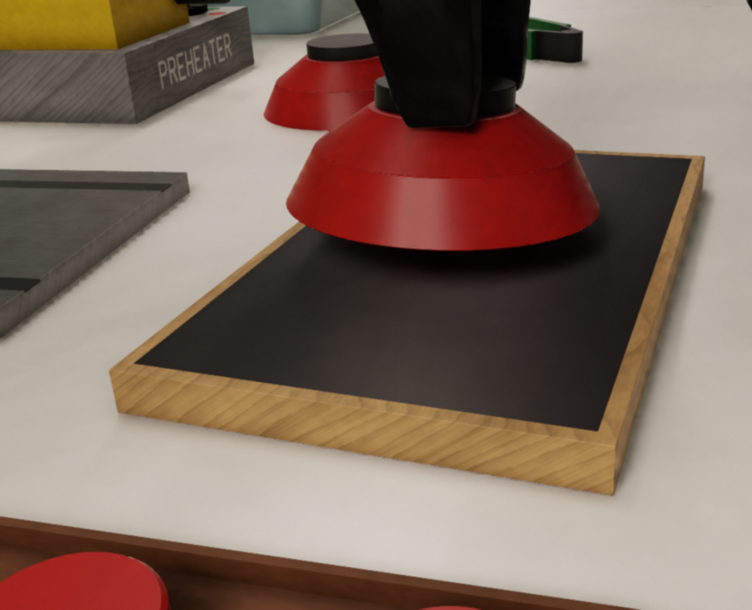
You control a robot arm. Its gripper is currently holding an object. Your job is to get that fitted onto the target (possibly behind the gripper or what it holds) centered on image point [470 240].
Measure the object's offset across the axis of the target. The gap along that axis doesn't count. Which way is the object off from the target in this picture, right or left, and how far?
Left, 9 mm

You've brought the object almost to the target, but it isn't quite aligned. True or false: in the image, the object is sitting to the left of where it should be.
True

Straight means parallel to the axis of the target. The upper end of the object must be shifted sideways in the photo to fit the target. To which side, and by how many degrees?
Left, 4°

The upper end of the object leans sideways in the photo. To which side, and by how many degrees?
Right, 4°

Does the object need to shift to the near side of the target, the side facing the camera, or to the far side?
far

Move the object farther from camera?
Yes

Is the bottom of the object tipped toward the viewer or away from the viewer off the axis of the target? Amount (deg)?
3° toward
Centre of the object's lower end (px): (442, 200)
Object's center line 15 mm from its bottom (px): (443, 157)
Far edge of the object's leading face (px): (442, 163)
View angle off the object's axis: 74°
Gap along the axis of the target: 1.7 cm
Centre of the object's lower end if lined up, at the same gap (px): (468, 193)
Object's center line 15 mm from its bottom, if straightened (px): (440, 158)
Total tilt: 5°
